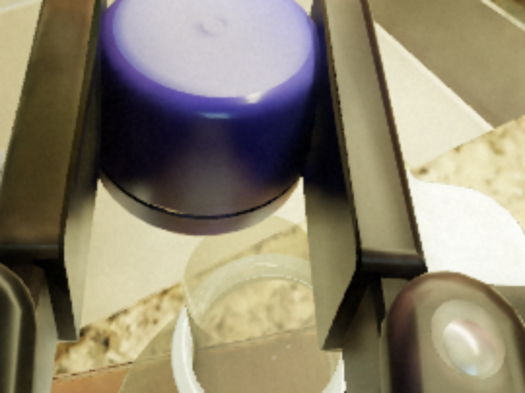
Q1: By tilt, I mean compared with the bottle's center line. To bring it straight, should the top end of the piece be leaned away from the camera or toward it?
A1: Lean it 5 degrees away from the camera.

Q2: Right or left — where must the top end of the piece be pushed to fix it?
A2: It must be pushed to the left.

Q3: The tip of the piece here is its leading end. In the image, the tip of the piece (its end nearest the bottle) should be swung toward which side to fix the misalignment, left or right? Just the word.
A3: right

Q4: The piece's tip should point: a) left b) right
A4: b

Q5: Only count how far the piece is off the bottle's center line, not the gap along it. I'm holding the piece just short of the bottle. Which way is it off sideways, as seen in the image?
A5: Left.

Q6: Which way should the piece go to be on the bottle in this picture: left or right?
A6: right
